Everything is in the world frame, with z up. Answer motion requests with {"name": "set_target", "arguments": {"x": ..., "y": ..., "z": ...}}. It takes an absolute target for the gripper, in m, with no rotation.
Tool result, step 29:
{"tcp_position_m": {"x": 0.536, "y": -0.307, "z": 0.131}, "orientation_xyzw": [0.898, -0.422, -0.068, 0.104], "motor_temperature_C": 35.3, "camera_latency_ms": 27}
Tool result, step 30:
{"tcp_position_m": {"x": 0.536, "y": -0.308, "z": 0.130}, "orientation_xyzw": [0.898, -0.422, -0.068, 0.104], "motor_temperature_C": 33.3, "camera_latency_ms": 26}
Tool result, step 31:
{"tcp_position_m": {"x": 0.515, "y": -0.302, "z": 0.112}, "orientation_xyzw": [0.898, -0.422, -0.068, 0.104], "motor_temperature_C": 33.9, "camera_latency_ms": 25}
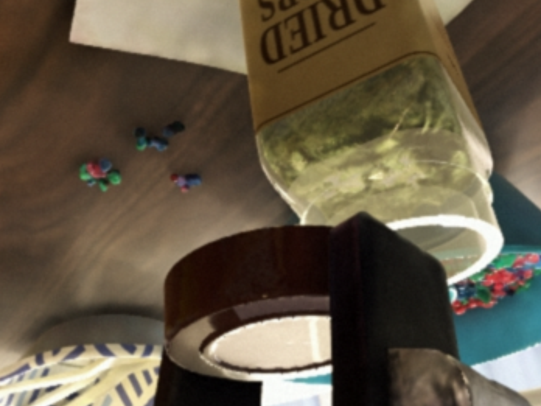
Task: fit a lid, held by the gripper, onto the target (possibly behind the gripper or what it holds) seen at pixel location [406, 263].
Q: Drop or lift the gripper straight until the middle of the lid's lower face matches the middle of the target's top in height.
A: {"name": "set_target", "arguments": {"x": 0.515, "y": -0.302, "z": 0.110}}
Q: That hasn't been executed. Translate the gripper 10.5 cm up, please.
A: {"name": "set_target", "arguments": {"x": 0.515, "y": -0.302, "z": 0.217}}
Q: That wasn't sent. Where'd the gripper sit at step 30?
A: {"x": 0.536, "y": -0.308, "z": 0.130}
